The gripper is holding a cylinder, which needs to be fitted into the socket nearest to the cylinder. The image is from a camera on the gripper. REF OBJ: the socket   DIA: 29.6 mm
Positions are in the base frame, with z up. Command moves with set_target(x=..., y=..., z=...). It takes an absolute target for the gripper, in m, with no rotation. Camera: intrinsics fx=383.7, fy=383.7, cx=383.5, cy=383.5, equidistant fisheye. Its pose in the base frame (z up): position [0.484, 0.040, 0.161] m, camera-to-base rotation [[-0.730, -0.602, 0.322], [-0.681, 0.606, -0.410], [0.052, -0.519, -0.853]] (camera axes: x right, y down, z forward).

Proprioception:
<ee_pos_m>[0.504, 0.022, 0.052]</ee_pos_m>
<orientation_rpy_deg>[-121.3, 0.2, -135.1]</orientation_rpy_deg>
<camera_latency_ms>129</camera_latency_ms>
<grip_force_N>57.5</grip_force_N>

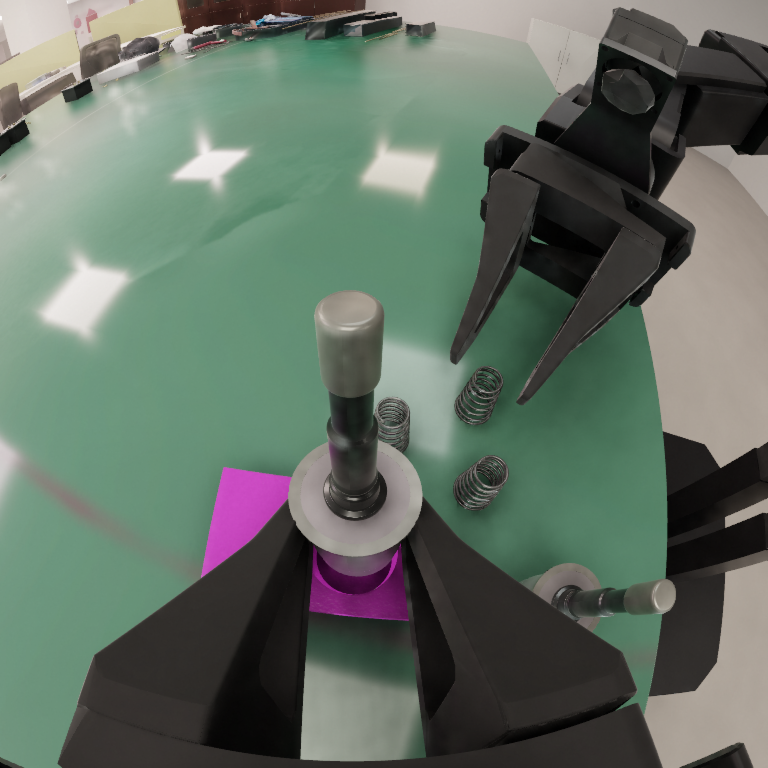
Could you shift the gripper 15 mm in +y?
set_target(x=0.504, y=0.037, z=0.052)

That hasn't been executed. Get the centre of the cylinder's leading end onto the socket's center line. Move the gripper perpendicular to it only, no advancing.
set_target(x=0.504, y=0.025, z=0.052)
